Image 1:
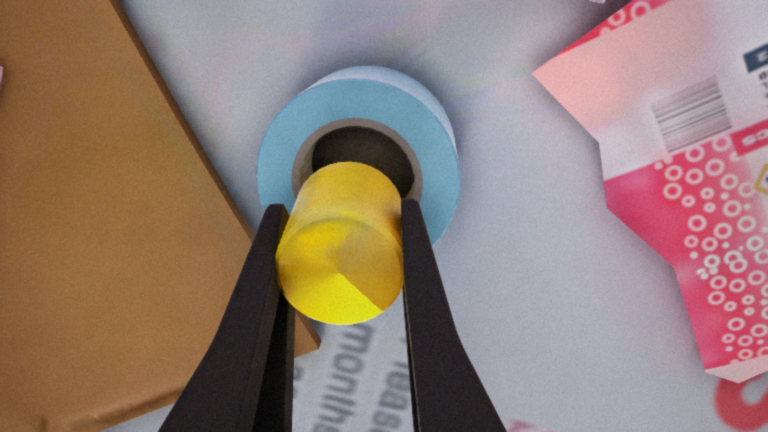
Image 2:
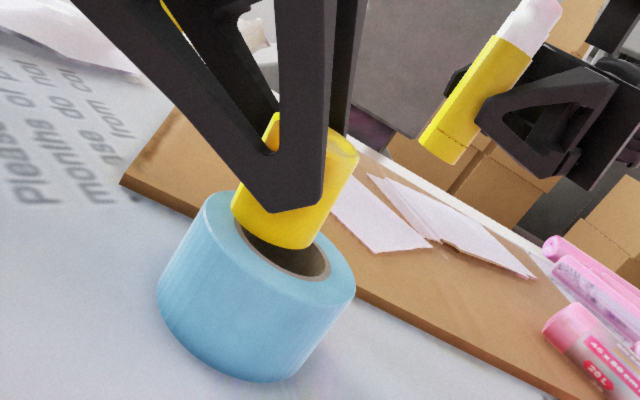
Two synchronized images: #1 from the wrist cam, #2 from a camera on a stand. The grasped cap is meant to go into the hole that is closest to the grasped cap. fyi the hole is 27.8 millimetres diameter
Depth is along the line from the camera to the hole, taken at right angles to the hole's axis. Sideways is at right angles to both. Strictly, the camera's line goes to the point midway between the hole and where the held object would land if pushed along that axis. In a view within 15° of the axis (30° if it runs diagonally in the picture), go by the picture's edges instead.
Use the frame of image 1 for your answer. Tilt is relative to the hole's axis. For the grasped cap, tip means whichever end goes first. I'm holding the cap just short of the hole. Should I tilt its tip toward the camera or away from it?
Away from the camera.

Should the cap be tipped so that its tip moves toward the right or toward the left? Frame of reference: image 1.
Its tip should move toward the right.

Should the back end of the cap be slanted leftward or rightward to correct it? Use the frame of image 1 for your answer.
It should be slanted leftward.

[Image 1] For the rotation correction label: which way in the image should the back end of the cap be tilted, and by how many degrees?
Left, 5°

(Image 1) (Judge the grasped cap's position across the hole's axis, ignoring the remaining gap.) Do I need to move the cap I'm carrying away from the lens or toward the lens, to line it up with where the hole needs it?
I need to move it toward the lens.

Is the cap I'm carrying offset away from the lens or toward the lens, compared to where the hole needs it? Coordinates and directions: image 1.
It's offset away from the lens.

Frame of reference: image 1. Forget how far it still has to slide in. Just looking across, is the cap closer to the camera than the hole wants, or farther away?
farther away
